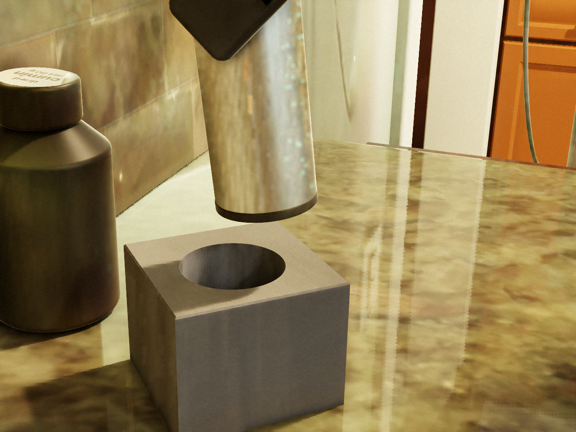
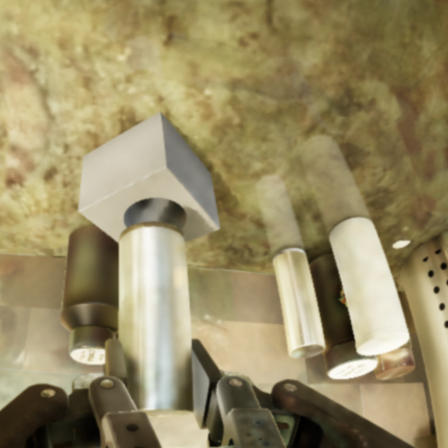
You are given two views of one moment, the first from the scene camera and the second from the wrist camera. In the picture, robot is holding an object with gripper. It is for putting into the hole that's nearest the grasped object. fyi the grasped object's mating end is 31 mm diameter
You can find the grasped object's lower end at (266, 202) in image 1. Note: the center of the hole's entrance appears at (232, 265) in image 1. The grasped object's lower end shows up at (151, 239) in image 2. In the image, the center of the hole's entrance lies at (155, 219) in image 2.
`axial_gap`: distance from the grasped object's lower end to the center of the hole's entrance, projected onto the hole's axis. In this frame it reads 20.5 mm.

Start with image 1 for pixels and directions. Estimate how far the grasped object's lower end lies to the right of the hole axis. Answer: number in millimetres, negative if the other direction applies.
10.4

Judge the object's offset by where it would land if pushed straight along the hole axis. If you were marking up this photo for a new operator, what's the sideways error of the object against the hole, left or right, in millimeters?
Right, 10.4 mm

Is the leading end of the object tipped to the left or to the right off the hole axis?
right
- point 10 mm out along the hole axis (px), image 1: (232, 235)
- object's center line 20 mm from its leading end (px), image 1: (259, 139)
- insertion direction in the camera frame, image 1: [-0.02, 0.92, 0.38]
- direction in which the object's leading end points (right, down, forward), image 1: [0.10, 0.92, 0.38]
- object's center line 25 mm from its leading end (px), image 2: (153, 288)
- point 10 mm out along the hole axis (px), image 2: (155, 234)
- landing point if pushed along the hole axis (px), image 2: (150, 206)
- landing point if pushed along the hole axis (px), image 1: (266, 264)

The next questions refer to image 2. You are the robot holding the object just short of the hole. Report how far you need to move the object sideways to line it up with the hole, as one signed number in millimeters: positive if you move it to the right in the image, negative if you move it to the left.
+2.1 mm
